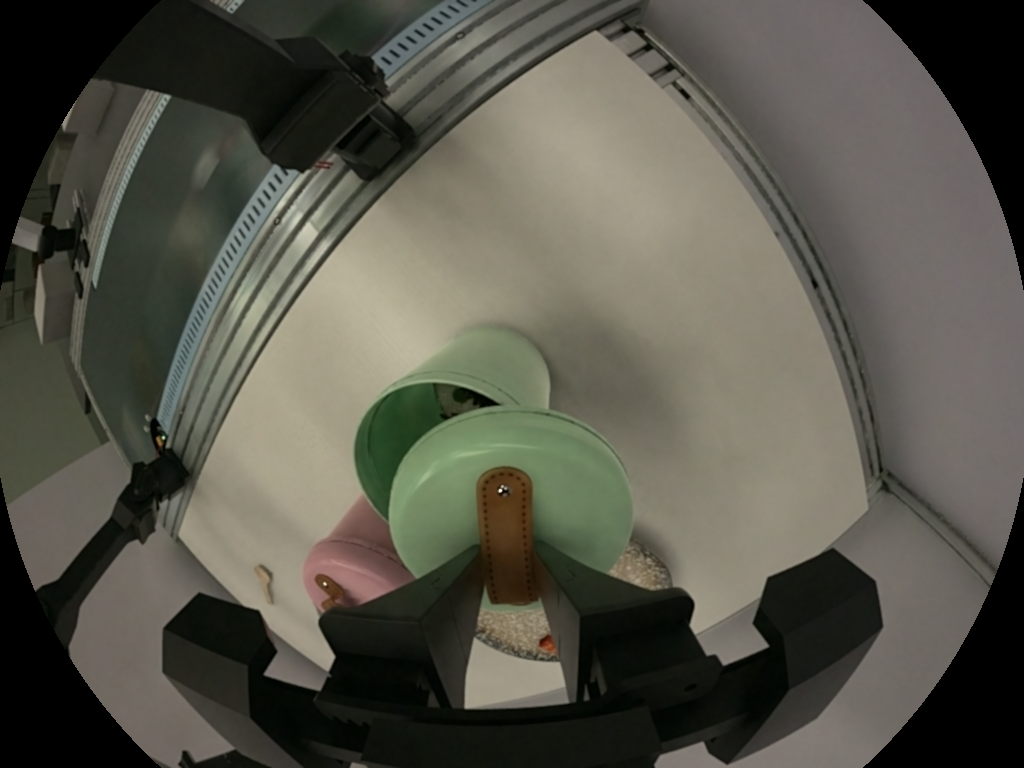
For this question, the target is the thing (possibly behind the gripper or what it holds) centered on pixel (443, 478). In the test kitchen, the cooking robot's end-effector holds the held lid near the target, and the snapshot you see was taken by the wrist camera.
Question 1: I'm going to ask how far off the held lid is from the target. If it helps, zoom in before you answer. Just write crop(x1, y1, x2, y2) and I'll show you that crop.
crop(190, 180, 740, 730)
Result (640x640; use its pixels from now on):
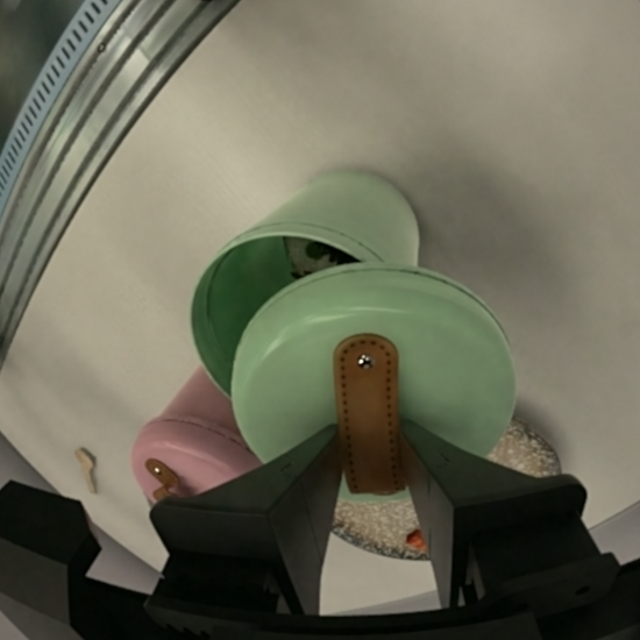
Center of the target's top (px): [295, 347]
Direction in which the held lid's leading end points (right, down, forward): [-0.03, -0.33, 0.94]
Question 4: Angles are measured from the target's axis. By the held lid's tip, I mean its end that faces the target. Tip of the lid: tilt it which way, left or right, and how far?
8° to the right
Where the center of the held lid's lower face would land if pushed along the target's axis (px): [377, 370]
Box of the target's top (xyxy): [188, 231, 415, 434]
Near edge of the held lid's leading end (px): [421, 267]
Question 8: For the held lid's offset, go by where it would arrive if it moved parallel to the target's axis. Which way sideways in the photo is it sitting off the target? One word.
right
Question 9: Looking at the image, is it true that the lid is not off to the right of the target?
No
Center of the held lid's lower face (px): [374, 389]
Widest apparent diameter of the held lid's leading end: 274 px
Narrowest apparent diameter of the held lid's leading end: 212 px
